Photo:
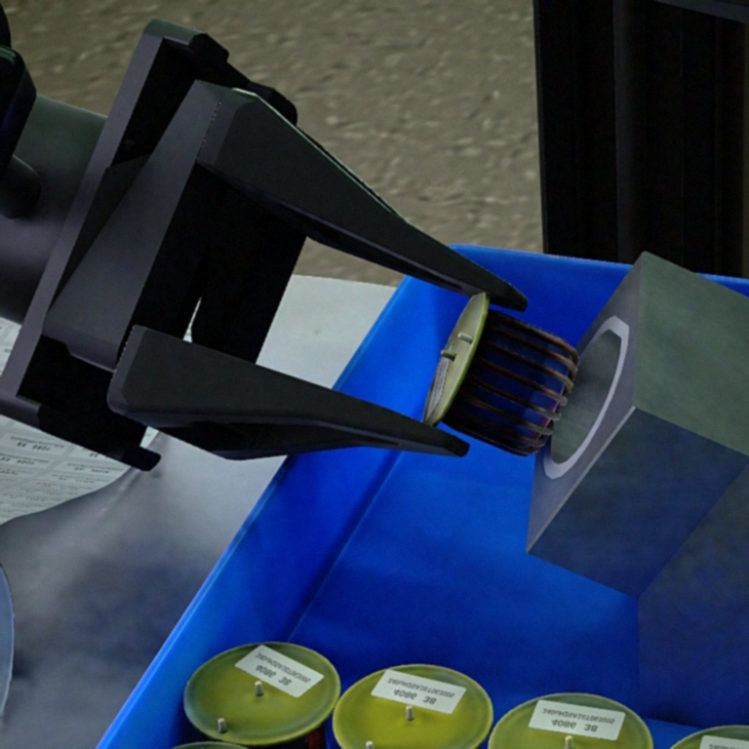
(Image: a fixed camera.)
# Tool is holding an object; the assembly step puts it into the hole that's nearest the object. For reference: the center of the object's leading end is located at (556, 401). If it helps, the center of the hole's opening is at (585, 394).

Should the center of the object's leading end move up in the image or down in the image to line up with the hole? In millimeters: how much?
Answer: up, 4.1 mm
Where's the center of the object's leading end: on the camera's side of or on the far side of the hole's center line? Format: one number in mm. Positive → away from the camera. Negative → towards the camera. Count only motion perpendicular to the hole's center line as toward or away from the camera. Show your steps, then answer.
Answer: Leading end at (556, 401), hole at (585, 394)
Gap along the axis ≈ 2.1 mm
Pushed straight in, it lands at (564, 404)
Its miss has a component of 14.9 px away from the camera
Scale that way ≈ 1.16 px/mm
Offset = 14.9 / 1.16 = 12.8 mm
So: 12.8
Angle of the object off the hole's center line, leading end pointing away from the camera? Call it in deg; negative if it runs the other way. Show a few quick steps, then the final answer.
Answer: If it were straight, the object would be seen about 75° from end-on
It's seen about 78° from end-on
Its tail end leans 78 - 75 = 3° away from the camera, so its leading end points towards the camera
So: -3
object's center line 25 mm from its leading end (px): (459, 360)
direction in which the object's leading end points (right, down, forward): [0.92, 0.38, 0.14]
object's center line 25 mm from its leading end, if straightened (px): (461, 360)
